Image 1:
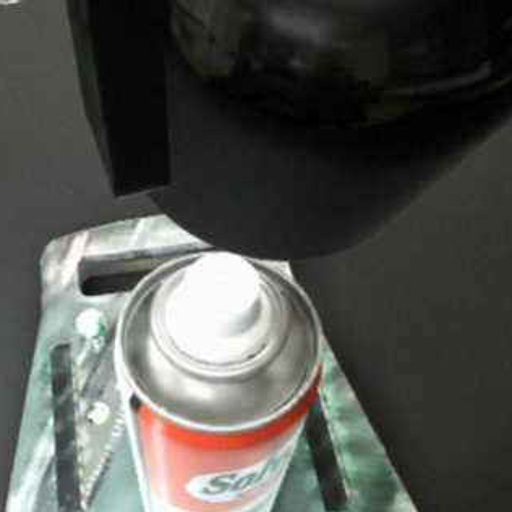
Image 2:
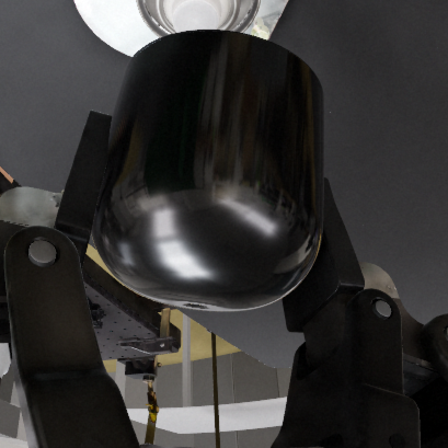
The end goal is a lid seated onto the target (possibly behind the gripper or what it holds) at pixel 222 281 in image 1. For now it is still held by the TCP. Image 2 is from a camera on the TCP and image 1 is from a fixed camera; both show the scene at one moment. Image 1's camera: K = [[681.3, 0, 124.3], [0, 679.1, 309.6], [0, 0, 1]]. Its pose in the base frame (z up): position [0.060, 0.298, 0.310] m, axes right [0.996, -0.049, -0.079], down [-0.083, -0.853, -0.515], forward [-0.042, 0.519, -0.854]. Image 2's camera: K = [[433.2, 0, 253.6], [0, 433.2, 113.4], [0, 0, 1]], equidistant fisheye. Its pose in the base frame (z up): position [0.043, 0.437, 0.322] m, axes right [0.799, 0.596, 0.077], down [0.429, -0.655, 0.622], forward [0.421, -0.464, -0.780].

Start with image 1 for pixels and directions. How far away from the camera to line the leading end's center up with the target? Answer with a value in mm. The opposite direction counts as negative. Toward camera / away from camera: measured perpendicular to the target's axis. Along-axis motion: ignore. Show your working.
Image 1: leading end at [277, 105], target at [222, 281]
Image 2: leading end at [222, 99], target at [195, 21]
Let g be the gap along the axis, d the offset away from image 1's camera, and s the offset to the right in image 1
s ≈ 6.4 mm
In image 1 it looks 29.2 mm out along the axis: 0.55 g + 0.83 d - 0.03 s = 29.2
In image 2 it looks 19.6 mm out along the axis: 0.44 g - 0.67 d + 0.59 s = 19.6
Solving: g = 44.7 mm, d = 5.8 mm
Answer: -5.8
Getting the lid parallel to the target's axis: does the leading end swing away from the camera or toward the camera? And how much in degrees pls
Toward, 18 degrees
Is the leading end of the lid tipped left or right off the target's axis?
Left
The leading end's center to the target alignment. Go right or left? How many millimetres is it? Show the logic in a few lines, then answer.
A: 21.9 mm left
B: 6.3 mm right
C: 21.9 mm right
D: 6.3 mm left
Leading end at [277, 105], target at [222, 281]
Gap along the axis ≈ 44.6 mm
Pushed straight on, it lands at [254, 262]
Its miss has a component of 29.7 px right
Scale that way ≈ 4.68 px/mm
Offset = 29.7 / 4.68 = 6.3 mm
Answer: D
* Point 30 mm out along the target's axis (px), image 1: [229, 189]
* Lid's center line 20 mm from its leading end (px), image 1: [311, 30]
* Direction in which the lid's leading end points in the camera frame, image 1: [-0.01, 0.20, 0.98]
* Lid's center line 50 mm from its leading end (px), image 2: [197, 293]
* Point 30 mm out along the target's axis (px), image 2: [191, 67]
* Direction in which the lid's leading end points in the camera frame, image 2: [0.07, -0.83, 0.55]
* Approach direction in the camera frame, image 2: [-0.08, -0.62, 0.78]
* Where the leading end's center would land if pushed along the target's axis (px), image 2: [220, 23]
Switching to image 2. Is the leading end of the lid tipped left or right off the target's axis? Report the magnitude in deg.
Right, 7 degrees
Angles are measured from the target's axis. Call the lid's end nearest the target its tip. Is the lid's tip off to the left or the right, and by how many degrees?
The right, 7°
